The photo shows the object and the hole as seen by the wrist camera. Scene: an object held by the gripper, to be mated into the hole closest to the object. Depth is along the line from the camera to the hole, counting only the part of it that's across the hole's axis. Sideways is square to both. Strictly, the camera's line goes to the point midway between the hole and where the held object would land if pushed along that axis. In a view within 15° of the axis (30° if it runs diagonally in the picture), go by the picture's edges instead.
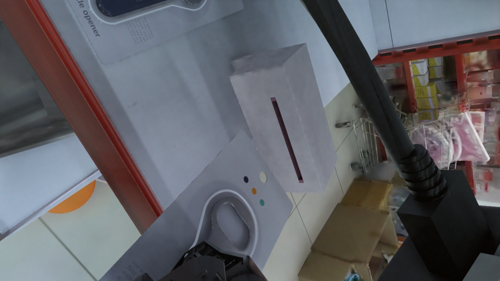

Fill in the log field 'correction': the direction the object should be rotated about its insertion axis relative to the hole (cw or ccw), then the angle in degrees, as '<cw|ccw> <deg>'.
cw 15
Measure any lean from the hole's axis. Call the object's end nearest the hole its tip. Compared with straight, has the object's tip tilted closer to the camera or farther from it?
Farther from the camera.
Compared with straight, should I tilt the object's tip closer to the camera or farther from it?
Closer to the camera.
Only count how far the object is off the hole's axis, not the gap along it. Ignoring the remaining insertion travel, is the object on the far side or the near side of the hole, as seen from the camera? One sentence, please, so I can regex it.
It is on the far side.
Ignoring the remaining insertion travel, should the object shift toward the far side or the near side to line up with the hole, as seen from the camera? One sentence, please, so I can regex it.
It should shift toward the near side.
